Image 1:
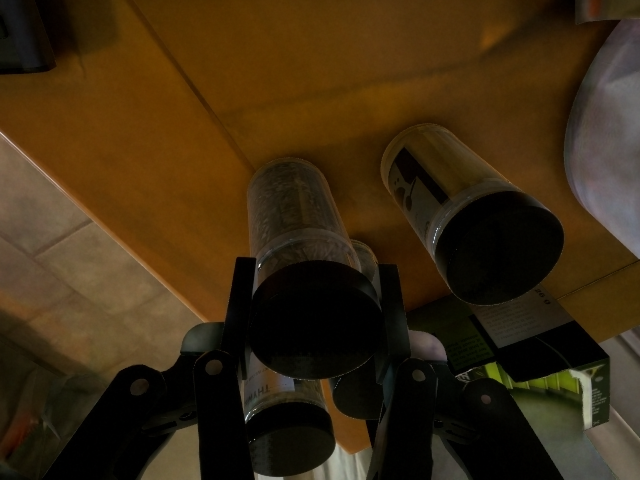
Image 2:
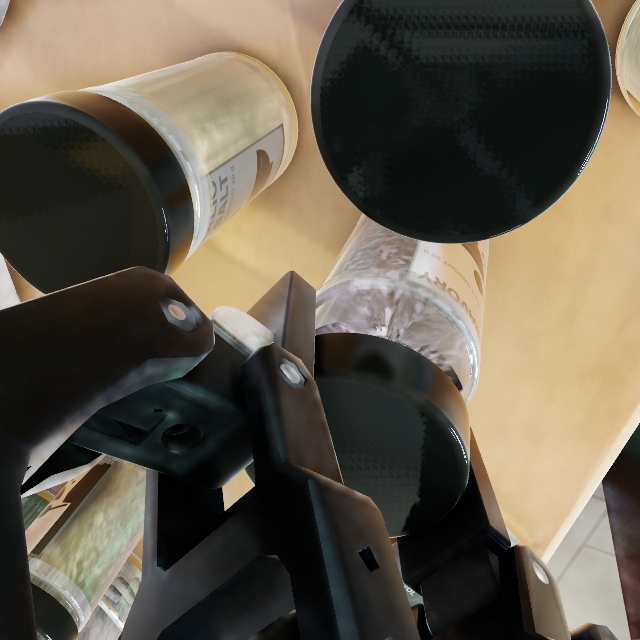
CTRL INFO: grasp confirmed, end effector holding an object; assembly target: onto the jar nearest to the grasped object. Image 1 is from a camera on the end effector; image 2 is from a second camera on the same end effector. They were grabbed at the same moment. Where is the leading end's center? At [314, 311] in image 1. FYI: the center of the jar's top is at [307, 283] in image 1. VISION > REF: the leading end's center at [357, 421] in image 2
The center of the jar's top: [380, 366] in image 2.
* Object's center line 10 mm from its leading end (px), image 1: [316, 332]
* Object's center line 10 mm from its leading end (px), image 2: [349, 457]
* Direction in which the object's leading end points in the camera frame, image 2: [0.21, -0.55, 0.81]
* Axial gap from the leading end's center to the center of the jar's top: 0.0180 m
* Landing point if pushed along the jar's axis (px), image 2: [374, 372]
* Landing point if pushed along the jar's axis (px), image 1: [307, 278]
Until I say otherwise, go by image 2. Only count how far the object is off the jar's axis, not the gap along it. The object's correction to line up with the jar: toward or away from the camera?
Toward
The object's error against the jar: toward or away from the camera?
Away
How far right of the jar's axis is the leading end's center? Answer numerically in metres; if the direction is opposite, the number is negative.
-0.0010
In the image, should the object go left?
No
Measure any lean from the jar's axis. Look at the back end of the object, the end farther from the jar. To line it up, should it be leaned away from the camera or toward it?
Toward it
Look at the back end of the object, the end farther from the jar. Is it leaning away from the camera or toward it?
Away
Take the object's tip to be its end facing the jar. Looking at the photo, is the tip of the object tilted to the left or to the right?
To the left.
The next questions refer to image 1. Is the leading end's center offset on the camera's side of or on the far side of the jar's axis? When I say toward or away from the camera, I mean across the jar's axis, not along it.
Camera's side
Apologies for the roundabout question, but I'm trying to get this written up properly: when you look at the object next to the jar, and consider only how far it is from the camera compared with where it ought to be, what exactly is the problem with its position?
It's too close to the camera
